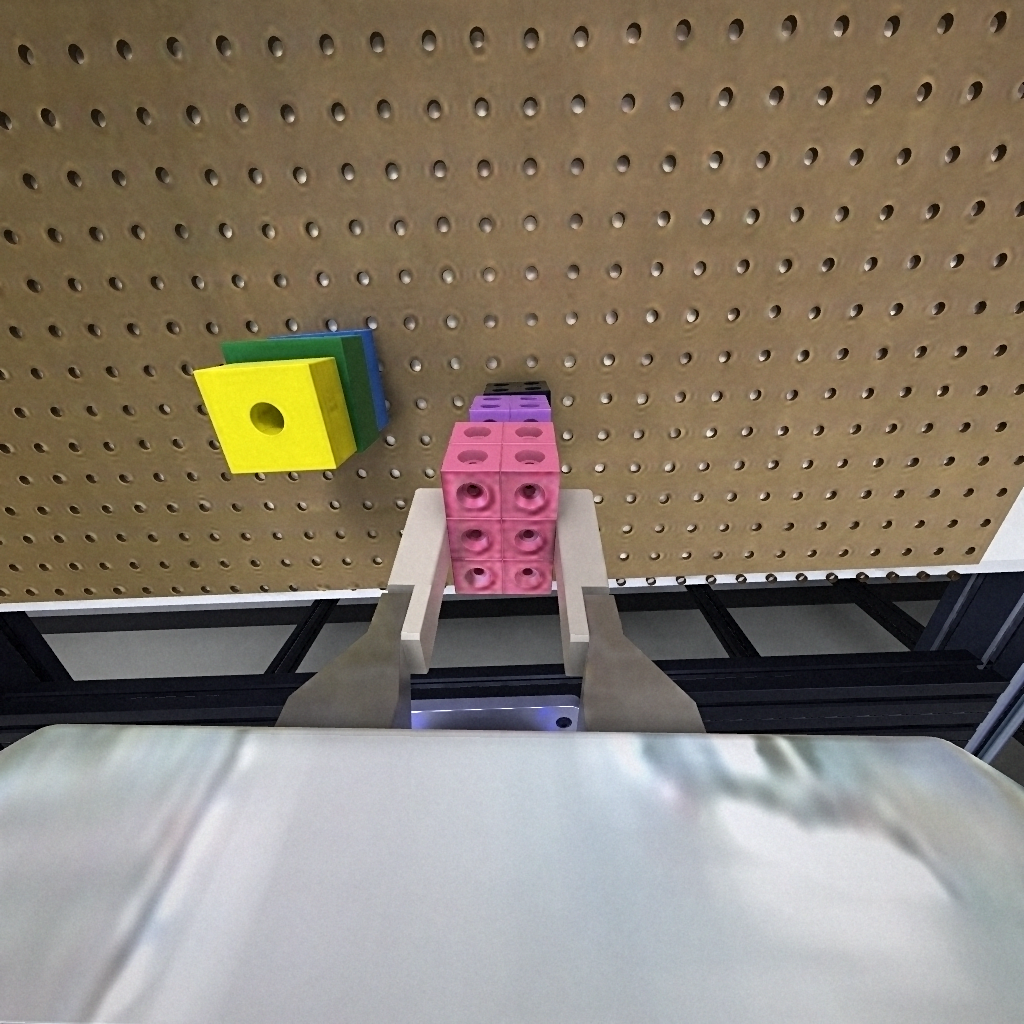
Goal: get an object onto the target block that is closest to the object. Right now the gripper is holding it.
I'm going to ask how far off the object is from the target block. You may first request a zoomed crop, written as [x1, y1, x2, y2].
[390, 330, 640, 580]
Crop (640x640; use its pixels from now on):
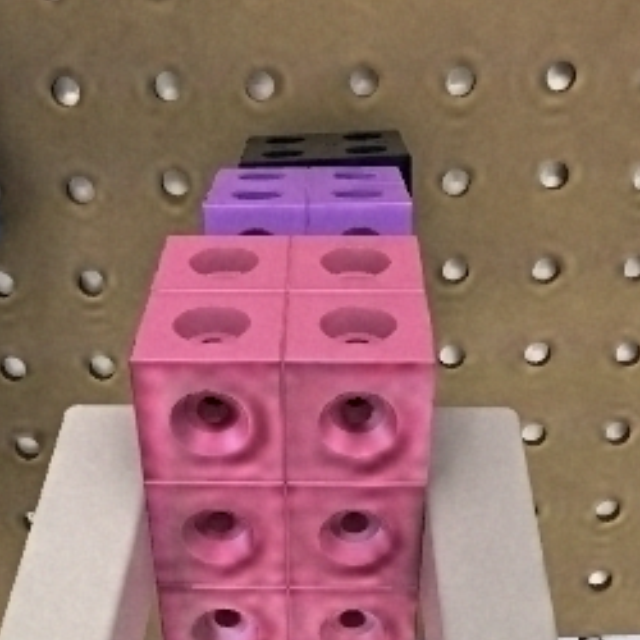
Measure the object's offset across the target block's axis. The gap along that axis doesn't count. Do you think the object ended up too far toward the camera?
Yes
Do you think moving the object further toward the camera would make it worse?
Yes
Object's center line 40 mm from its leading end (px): x=286, y=537
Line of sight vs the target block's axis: 19°
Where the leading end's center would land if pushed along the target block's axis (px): x=297, y=337
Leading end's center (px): x=294, y=392
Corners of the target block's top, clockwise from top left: x=199, y=203, x=414, y=200, x=406, y=477, x=216, y=479
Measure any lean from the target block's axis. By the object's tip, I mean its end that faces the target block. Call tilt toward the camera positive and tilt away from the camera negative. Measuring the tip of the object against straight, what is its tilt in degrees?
+10°
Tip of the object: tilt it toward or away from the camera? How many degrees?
Away, 10°
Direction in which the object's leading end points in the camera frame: [0.02, -0.59, 0.81]
